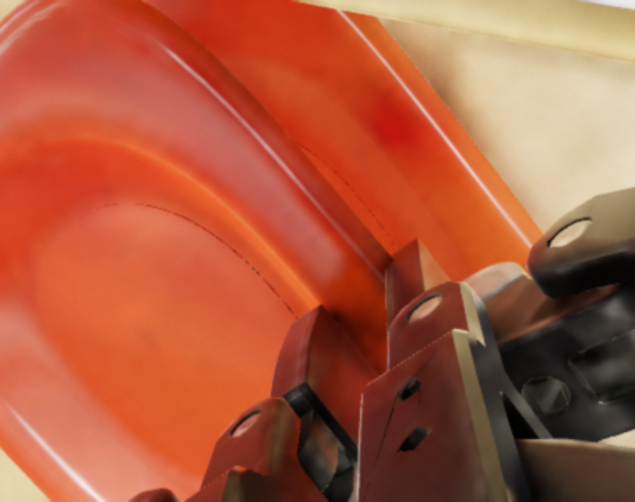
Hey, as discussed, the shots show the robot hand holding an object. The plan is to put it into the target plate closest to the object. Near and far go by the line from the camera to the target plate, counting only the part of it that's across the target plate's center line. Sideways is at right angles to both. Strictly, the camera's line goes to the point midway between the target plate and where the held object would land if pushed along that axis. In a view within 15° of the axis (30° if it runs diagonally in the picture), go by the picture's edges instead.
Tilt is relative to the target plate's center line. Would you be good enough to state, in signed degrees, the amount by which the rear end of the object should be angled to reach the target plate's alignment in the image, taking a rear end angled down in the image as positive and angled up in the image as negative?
-4°
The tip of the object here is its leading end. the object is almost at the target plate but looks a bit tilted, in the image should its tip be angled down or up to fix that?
its tip should be angled down.
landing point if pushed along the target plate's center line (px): (261, 269)
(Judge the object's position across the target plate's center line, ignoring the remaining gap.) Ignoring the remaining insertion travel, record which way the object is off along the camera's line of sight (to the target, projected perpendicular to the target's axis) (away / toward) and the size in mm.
Toward, 10.0 mm
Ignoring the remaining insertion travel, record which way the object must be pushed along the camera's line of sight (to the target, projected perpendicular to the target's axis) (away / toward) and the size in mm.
Away, 10.0 mm
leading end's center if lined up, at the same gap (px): (165, 374)
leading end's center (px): (177, 350)
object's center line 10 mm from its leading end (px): (154, 377)
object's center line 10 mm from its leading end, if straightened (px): (151, 375)
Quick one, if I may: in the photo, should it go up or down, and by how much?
Down, 2.1 mm
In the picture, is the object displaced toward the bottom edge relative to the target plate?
No
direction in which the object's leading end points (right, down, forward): [0.49, -0.54, 0.69]
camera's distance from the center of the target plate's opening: 23.7 cm
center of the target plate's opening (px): (248, 292)
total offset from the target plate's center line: 10.2 mm
